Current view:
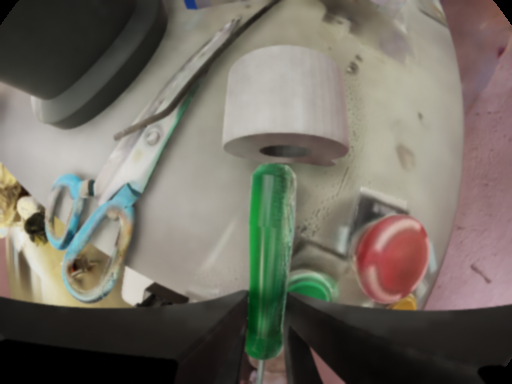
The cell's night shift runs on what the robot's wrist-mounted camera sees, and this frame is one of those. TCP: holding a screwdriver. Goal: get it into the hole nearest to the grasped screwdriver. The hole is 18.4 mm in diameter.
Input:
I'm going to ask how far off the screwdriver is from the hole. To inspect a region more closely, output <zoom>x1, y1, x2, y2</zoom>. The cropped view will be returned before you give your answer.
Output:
<zoom>200, 120, 440, 360</zoom>
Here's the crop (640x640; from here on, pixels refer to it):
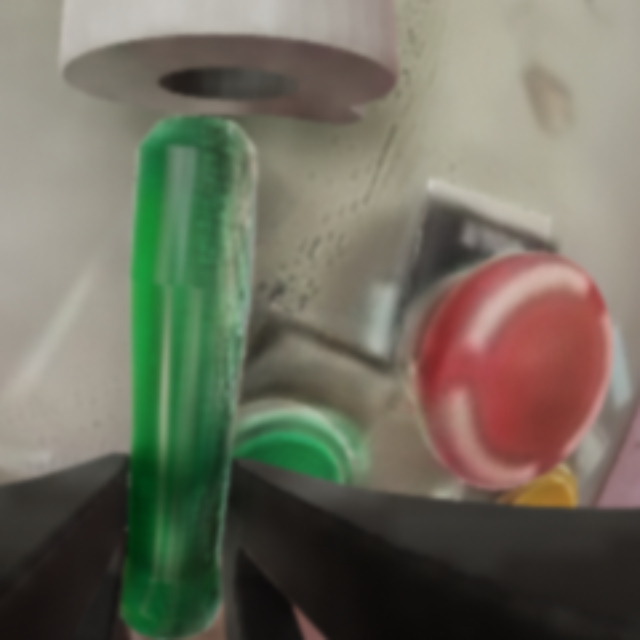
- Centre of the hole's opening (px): [228, 85]
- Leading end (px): [198, 118]
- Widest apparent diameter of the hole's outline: 141 px
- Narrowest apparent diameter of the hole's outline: 33 px
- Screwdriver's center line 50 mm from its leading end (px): [177, 490]
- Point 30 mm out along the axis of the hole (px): [219, 318]
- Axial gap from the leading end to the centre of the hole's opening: 4.6 mm
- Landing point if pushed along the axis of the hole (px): [199, 83]
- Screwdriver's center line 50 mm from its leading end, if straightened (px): [179, 491]
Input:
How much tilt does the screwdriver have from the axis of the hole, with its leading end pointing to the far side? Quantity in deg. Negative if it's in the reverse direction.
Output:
0
